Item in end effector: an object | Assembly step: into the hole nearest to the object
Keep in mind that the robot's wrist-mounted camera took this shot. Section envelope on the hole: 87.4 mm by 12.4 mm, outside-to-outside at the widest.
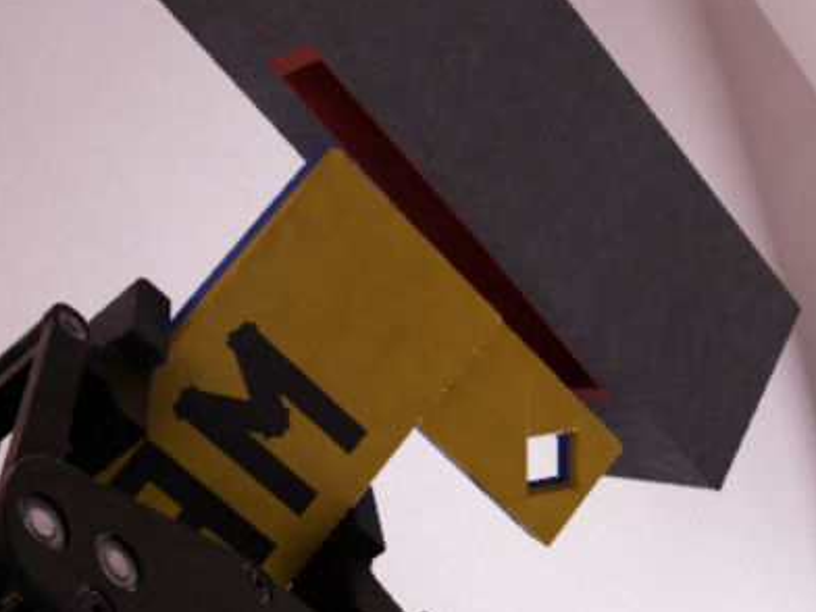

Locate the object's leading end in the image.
(481, 305)
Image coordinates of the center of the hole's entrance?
(450, 238)
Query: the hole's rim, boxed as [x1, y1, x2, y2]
[282, 64, 597, 388]
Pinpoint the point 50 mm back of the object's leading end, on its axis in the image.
(304, 527)
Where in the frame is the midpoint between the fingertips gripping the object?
(224, 425)
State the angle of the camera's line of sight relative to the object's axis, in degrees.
76°
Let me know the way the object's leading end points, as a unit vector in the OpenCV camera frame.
[0.64, -0.75, 0.15]
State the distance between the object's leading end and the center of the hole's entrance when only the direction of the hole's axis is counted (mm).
10.2 mm
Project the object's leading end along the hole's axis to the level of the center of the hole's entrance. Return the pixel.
(507, 263)
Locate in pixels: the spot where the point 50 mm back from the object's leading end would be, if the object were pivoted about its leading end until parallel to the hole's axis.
(335, 541)
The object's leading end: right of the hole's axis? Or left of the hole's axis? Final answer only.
right
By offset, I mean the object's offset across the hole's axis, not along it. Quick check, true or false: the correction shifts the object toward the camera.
False
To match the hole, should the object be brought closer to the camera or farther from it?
Farther
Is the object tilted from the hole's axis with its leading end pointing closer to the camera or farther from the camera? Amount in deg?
closer, 14°
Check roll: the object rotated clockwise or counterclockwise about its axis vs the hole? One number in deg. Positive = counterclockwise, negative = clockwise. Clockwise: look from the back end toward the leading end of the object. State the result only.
0
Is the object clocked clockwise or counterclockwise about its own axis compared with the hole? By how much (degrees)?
0°
